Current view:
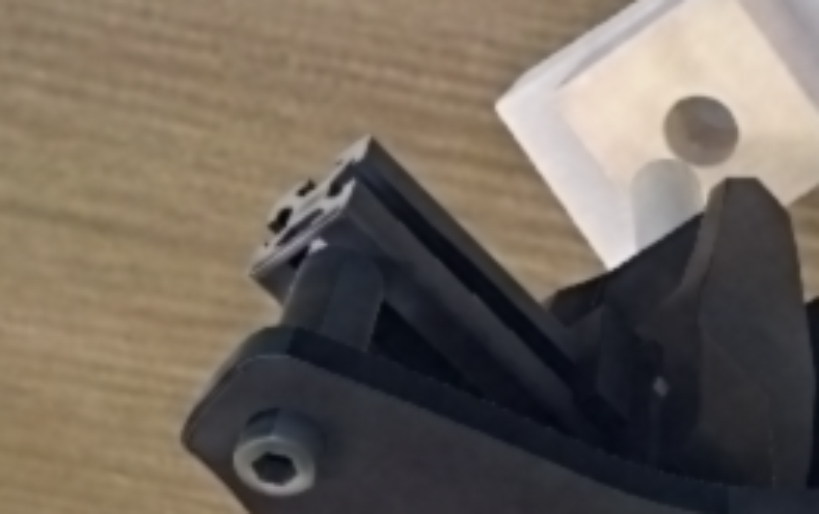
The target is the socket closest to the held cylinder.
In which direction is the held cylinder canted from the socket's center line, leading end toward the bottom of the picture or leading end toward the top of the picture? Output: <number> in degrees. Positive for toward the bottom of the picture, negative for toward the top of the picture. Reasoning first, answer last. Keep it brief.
Leading end at [665, 190]
10 mm back along its center line: [671, 228]
If it were straight, that would be at [645, 222]
The difference has a component of 6.2 px toward the bottom of the picture
At about 7.93 px/mm, that's 6.2 / 7.93 = 0.8 mm
Its tail end leans asin(0.8 / 10) = 5° that way, so its leading end points toward the top of the picture
So: -5

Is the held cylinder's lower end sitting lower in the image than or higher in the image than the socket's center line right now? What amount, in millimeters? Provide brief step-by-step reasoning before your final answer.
Leading end at [665, 190], socket at [700, 132]
Gap along the axis ≈ 16.0 mm
Pushed straight in, it lands at [693, 145]
Its miss has a component of 13.4 px toward the bottom of the picture
Scale that way ≈ 7.24 px/mm
Offset = 13.4 / 7.24 = 1.9 mm
So: 1.9 mm lower

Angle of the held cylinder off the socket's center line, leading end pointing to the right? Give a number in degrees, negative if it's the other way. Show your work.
Leading end at [665, 190]
10 mm back along its center line: [671, 228]
If it were straight, that would be at [645, 222]
The difference has a component of 25.2 px to the right
At about 8.38 px/mm, that's 25.2 / 8.38 = 3.0 mm
Its tail end leans asin(3.0 / 10) = 17° that way, so its leading end points to the left
So: -17

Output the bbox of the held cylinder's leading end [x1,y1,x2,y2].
[629, 158, 700, 222]

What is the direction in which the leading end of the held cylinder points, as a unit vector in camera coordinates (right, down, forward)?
[-0.13, -0.38, 0.91]

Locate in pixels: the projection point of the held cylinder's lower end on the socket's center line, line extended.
[672, 177]
